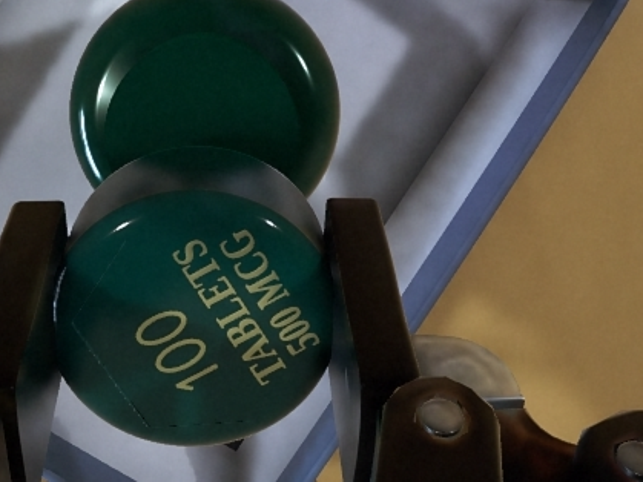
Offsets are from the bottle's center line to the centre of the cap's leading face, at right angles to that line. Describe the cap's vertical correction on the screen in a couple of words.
Move it up

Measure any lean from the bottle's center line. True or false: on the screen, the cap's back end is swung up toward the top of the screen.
False

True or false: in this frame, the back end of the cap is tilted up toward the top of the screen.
False

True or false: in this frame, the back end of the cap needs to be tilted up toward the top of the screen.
True
